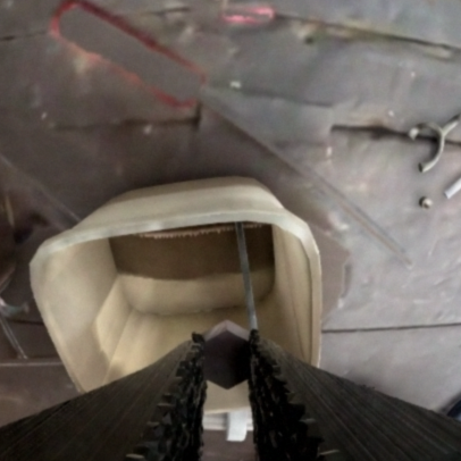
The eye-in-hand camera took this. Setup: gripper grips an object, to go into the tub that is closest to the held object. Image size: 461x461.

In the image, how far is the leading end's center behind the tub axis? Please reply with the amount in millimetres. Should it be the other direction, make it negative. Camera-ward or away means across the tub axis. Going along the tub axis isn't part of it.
-26
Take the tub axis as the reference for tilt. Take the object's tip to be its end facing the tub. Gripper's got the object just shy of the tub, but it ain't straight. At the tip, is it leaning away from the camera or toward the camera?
Away
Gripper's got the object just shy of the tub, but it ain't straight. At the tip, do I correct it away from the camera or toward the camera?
Toward
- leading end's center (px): (226, 348)
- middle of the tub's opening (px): (178, 336)
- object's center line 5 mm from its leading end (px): (227, 355)
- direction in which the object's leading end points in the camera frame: [-0.02, -0.14, 0.99]
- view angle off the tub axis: 39 degrees
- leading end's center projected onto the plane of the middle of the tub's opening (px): (225, 286)
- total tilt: 18 degrees
